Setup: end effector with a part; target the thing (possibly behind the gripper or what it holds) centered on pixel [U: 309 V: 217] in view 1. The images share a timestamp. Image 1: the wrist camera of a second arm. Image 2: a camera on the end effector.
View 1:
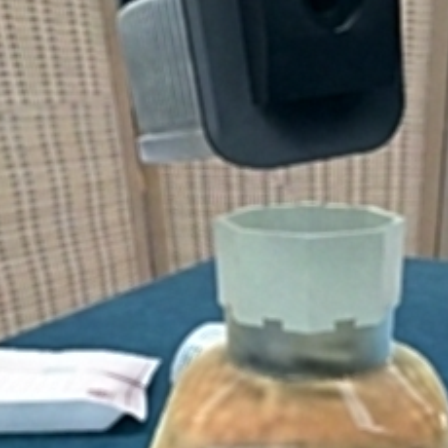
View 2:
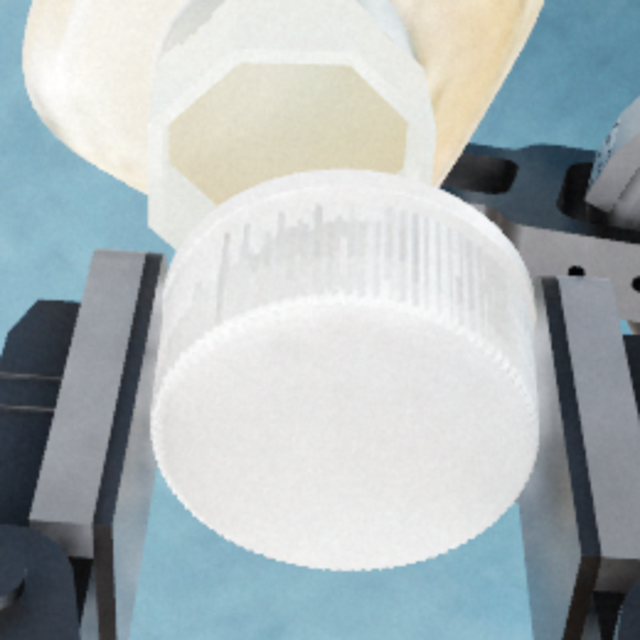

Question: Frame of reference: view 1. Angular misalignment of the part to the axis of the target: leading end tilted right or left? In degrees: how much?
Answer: Right, 8°

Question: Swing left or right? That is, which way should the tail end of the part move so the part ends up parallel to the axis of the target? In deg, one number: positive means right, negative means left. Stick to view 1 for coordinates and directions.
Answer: 8

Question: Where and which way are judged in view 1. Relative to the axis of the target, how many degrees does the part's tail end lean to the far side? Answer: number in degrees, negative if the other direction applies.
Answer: 1

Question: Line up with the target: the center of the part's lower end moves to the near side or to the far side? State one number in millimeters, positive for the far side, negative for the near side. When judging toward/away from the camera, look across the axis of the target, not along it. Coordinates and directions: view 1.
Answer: 8.7

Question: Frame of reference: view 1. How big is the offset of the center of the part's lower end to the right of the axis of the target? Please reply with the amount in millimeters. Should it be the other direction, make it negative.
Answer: -6.0

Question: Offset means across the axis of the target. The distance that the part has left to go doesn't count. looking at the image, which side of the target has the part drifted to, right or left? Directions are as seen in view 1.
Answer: left
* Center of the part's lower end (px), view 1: (269, 141)
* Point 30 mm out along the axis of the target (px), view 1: (309, 1)
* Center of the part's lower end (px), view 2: (346, 318)
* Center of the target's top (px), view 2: (288, 180)
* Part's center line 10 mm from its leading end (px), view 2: (344, 388)
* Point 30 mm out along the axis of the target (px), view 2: (291, 352)
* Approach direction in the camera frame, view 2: [0.01, -0.52, 0.85]
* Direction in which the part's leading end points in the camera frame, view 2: [0.07, -0.62, 0.78]
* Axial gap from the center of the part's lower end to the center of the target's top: 12.0 mm
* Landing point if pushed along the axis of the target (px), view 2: (342, 253)
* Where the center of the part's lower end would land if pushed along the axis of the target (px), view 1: (271, 227)

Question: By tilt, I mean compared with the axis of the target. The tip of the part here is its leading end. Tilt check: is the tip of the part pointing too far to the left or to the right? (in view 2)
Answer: right

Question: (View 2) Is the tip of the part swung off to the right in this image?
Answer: Yes.

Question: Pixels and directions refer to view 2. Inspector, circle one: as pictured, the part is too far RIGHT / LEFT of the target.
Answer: Right

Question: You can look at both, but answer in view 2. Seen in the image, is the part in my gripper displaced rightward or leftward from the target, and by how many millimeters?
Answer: Rightward, 5.2 mm
